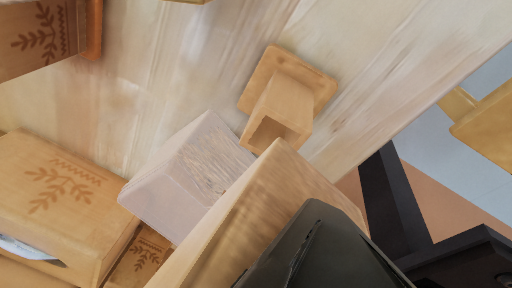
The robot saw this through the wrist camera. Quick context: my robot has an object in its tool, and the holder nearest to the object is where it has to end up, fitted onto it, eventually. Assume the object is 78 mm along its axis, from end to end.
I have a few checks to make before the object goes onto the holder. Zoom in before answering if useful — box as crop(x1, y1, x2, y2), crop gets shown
crop(180, 50, 410, 280)
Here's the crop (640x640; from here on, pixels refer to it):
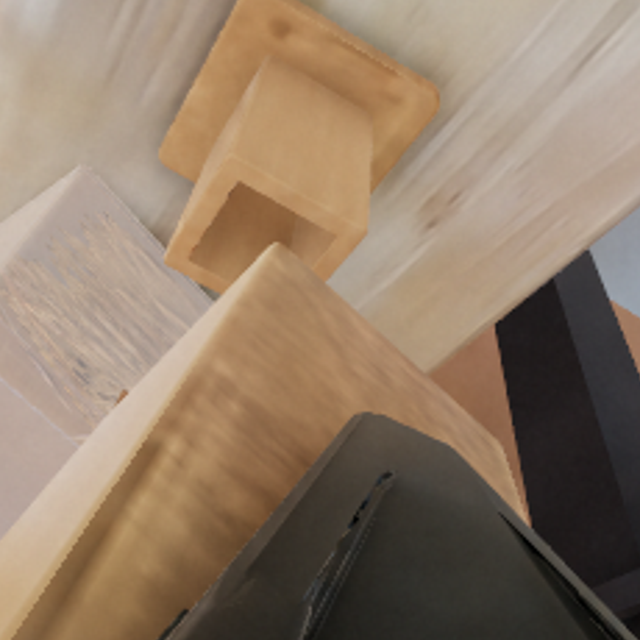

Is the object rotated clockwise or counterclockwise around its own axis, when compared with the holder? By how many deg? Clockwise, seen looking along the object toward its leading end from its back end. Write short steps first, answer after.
Across its leading end, its midline runs from [181, 336] to [393, 531]
Matched to the holder, that would run from [169, 351] to [407, 518]
So it's rolled about 8° clockwise
Answer: 8° clockwise

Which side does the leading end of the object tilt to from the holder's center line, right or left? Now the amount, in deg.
5° right

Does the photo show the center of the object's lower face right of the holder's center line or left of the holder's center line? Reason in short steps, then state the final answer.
Leading end at [287, 434], holder at [259, 249]
Gap along the axis ≈ 43.0 mm
Pushed straight on, it lands at [312, 262]
Its miss has a component of 55.0 px right
Scale that way ≈ 5.06 px/mm
Offset = 55.0 / 5.06 = 10.9 mm
Answer: Right

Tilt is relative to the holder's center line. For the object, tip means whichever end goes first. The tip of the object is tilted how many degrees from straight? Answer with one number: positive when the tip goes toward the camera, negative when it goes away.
-22°

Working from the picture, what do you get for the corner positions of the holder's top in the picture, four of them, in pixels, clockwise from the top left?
[228, 150], [372, 232], [285, 331], [158, 263]

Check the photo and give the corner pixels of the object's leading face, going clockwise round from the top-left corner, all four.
[276, 235], [504, 445], [296, 606], [99, 423]

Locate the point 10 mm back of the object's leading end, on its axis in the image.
[277, 469]
